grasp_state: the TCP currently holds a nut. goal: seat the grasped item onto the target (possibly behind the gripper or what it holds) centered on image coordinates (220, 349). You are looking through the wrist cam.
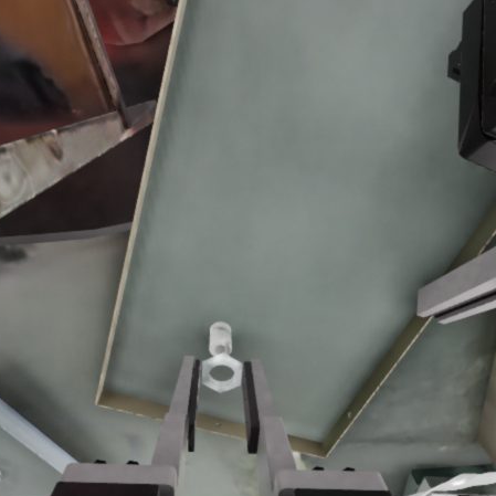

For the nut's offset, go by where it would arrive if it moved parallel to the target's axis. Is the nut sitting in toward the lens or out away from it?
in

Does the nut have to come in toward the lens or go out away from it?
out
